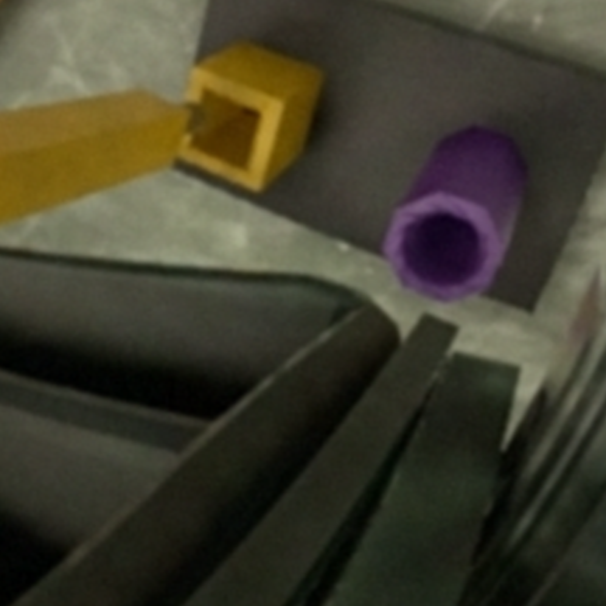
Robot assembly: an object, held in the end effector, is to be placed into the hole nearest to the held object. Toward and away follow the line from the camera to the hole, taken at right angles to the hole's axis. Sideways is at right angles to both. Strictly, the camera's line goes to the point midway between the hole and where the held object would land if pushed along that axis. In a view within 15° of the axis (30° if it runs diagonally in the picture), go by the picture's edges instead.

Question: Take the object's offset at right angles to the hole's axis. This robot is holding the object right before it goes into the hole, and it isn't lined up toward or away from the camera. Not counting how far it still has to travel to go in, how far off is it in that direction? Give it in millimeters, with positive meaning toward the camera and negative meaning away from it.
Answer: -3 mm
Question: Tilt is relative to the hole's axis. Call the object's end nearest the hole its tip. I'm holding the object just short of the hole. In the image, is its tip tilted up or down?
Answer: Down
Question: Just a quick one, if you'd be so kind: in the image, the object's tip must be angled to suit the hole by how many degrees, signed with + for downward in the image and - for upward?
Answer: -7°
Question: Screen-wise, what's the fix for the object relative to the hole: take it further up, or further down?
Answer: Take it further down on the screen.
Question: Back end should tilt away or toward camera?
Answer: away
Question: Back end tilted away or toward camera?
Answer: toward
